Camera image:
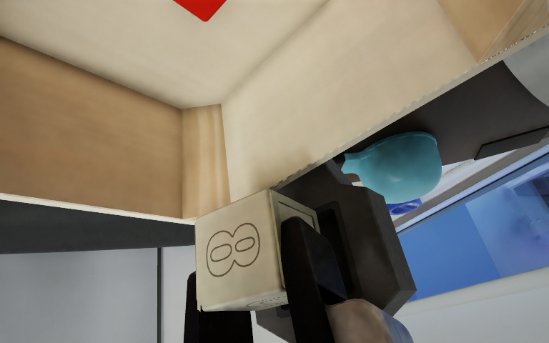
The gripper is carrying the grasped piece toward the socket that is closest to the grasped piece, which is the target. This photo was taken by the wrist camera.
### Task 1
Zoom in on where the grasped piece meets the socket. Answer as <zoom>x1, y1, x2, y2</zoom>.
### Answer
<zoom>160, 73, 430, 343</zoom>
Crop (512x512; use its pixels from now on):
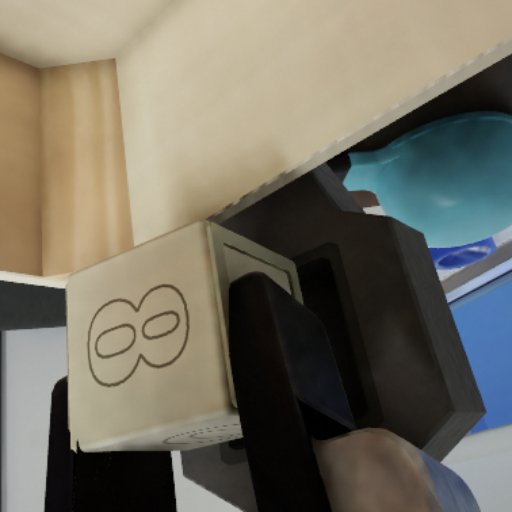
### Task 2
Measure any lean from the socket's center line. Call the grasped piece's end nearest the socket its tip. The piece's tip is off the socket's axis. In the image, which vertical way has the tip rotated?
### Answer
Down
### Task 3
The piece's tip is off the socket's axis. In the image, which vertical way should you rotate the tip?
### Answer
Up
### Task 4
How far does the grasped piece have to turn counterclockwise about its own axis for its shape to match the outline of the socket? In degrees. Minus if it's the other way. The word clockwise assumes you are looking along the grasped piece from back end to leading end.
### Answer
0
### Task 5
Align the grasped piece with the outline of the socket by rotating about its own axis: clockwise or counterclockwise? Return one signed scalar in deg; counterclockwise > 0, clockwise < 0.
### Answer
0
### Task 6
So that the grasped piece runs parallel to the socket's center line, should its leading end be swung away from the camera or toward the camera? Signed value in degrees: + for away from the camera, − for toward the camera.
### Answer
-7
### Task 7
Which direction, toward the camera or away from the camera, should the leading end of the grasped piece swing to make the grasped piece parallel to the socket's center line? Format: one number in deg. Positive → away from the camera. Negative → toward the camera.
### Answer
-7
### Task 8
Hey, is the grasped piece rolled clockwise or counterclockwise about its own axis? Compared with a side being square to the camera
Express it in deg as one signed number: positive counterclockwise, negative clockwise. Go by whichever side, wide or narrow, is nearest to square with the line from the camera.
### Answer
+25
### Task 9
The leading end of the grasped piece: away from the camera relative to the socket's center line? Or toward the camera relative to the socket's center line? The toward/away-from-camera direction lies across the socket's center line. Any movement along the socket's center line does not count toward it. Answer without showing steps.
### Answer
Toward
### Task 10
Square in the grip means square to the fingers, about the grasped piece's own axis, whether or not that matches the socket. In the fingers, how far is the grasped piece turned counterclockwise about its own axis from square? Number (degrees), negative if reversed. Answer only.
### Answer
-10
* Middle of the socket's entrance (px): (278, 354)
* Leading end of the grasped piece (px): (240, 354)
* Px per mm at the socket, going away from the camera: 4.0
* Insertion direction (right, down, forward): [0.65, 0.27, 0.71]
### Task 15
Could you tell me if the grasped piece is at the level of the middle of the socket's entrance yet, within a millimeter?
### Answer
No
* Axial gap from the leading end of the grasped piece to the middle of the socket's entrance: 15 mm
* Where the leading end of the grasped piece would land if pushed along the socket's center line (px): (286, 359)
